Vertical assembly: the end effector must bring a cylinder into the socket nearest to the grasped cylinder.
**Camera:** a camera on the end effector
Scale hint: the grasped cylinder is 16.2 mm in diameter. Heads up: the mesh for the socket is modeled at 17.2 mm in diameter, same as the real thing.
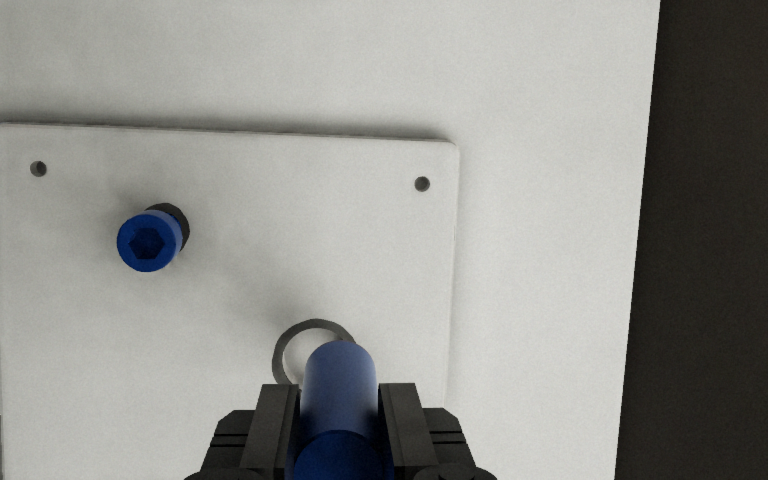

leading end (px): (340, 373)
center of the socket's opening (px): (316, 361)
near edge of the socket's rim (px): (318, 327)
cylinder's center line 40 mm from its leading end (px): (338, 451)
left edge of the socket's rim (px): (281, 360)
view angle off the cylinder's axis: 20.6°
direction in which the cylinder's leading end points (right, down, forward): [-0.04, -0.20, 0.98]
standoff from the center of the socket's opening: 16.2 mm
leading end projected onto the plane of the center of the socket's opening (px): (340, 351)

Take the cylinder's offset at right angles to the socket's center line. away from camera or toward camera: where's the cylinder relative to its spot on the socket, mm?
toward camera, 2.7 mm

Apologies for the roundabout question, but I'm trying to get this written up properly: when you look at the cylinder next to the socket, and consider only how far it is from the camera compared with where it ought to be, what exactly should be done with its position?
Move it farther from the camera

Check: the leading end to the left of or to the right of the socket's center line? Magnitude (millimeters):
right, 5.6 mm

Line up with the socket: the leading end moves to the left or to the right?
left

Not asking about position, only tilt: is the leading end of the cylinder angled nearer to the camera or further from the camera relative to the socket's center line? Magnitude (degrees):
nearer, 1.8°

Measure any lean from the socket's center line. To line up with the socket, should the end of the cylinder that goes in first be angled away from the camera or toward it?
away

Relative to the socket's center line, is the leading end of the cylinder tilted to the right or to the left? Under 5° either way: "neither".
neither

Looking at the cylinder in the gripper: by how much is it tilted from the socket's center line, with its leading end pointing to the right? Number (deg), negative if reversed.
0.4
